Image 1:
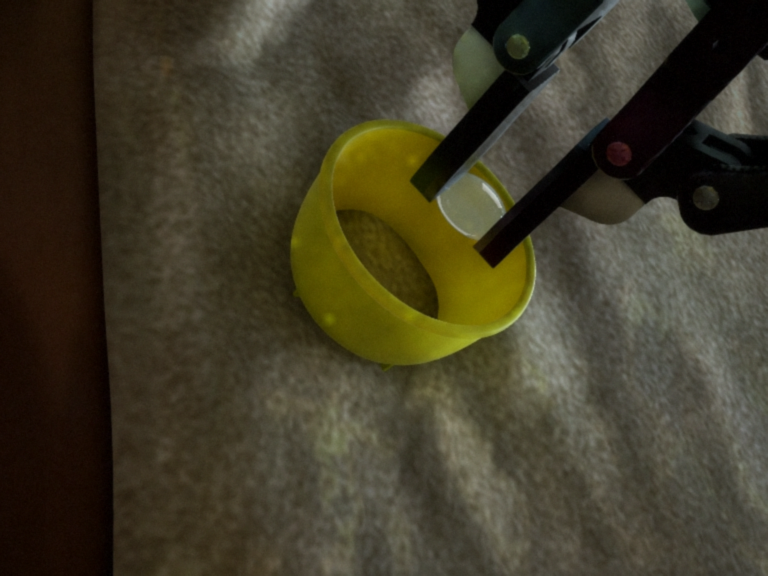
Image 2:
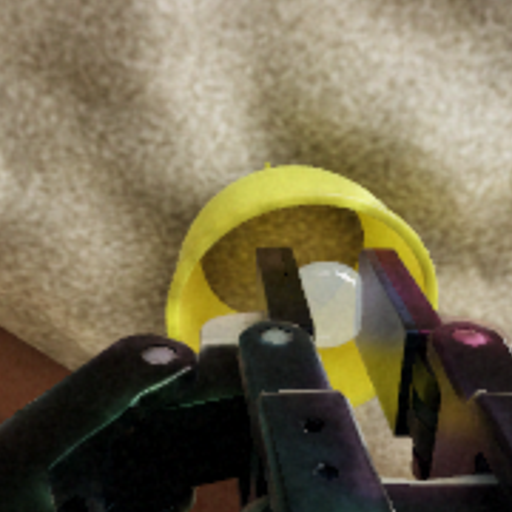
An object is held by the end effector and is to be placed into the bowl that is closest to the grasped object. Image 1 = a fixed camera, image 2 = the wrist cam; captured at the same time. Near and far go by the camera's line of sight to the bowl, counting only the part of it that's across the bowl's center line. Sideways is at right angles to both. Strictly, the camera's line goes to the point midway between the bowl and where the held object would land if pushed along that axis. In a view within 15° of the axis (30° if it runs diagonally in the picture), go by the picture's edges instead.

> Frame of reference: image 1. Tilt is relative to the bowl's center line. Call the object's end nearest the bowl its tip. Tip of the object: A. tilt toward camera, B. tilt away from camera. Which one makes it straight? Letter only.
B
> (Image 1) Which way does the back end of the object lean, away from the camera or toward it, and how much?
Away from the camera, 8.0 degrees.
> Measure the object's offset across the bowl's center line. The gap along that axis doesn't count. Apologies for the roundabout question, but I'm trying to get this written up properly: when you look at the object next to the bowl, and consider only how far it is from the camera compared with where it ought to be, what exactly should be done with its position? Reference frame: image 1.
Move it closer to the camera
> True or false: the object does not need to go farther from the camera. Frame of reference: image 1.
True
